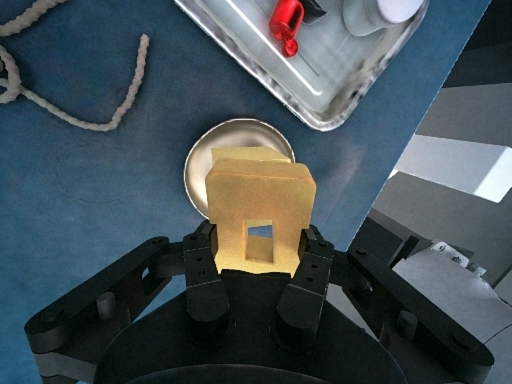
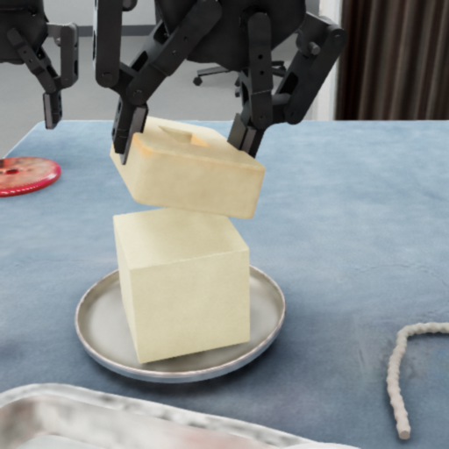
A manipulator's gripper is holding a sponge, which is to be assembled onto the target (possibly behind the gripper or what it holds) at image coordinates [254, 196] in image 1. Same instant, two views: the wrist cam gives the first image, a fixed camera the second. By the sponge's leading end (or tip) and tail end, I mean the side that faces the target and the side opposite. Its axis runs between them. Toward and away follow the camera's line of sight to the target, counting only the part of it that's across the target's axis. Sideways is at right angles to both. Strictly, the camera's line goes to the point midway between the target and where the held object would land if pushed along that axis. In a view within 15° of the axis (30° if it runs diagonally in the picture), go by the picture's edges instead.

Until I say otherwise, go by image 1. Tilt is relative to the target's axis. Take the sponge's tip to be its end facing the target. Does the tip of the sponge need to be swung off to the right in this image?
No.

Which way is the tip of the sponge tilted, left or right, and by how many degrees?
Right, 17 degrees

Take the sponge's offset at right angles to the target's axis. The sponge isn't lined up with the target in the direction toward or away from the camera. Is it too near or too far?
Too far

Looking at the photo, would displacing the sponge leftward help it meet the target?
No
